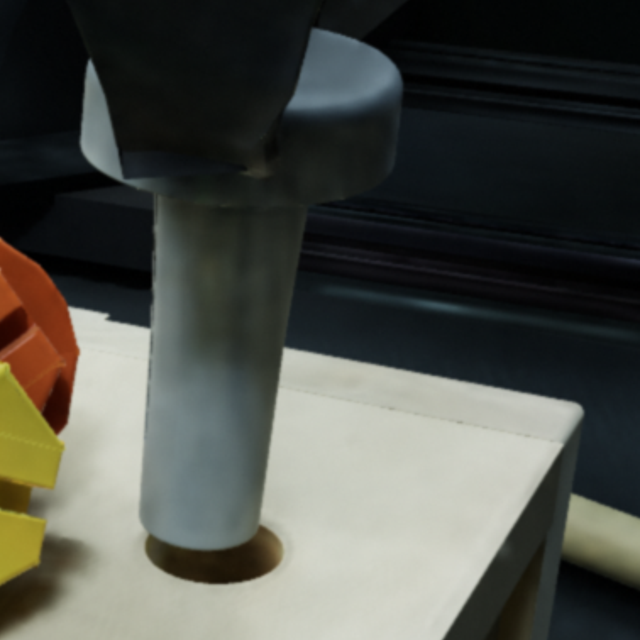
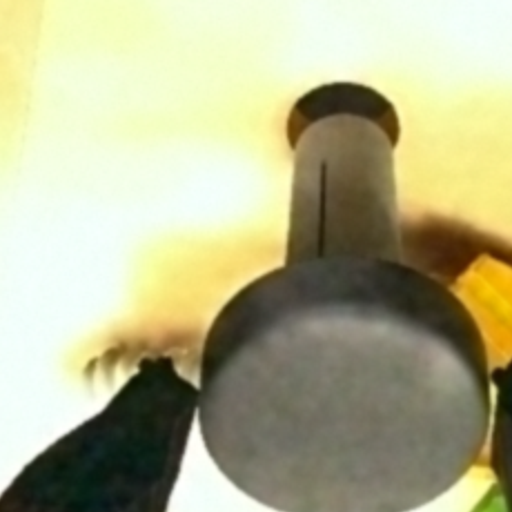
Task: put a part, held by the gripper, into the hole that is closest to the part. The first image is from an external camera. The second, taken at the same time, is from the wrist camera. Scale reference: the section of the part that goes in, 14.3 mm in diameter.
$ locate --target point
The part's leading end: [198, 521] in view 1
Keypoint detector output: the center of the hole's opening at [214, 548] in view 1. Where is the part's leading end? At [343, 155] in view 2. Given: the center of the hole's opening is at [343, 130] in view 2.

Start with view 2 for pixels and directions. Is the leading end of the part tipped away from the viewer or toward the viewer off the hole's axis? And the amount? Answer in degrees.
2.9° away
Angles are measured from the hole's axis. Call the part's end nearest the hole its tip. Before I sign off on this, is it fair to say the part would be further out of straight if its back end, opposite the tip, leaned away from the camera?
No
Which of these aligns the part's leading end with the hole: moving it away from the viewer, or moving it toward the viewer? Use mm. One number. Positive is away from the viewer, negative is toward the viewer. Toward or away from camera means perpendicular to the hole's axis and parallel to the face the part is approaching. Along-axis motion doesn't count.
-2
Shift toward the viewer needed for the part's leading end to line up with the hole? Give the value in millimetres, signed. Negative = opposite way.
2
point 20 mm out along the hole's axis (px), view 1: [221, 395]
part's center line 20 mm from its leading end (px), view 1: [214, 367]
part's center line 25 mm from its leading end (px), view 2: [344, 261]
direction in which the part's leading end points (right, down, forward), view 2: [-0.01, -0.57, 0.82]
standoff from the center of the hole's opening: 3 mm
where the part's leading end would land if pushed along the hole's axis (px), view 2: [343, 141]
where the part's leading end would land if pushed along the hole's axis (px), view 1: [197, 546]
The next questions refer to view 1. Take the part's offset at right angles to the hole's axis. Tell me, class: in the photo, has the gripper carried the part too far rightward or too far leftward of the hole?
It has carried it too far leftward.
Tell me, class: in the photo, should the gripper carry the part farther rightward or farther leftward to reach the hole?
It should carry it farther rightward.
